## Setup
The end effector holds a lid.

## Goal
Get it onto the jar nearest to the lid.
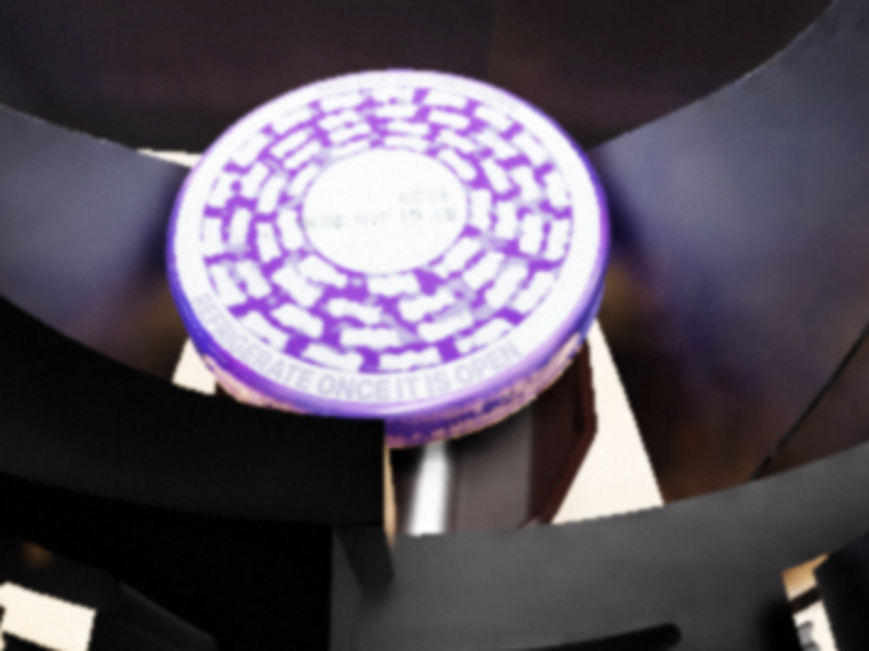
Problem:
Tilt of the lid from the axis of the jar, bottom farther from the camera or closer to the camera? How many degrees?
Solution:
9.7° closer
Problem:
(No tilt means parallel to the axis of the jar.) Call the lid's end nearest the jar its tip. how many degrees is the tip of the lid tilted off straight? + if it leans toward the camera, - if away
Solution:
+9.7°
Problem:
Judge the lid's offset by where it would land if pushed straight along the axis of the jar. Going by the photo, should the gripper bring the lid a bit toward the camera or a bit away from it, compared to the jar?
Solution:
A bit toward the camera, 22 mm.
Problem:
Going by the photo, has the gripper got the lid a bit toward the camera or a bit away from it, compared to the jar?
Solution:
A bit away from the camera, 22 mm.
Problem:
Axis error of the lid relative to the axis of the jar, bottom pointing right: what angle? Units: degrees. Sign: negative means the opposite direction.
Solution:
0.2
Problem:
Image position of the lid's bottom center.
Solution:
(387, 240)
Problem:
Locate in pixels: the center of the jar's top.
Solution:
(403, 391)
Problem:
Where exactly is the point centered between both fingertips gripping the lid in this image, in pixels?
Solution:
(385, 192)
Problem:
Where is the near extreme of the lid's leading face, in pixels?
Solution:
(408, 448)
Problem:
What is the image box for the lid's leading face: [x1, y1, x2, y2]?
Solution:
[179, 103, 603, 447]
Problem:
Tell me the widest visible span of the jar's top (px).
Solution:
388
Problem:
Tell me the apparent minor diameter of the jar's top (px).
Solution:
359
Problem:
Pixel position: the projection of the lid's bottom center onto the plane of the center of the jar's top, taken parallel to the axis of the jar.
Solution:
(390, 263)
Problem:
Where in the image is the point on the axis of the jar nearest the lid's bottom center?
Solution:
(402, 377)
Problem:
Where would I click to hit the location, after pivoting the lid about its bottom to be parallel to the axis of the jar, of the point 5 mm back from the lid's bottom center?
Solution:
(386, 224)
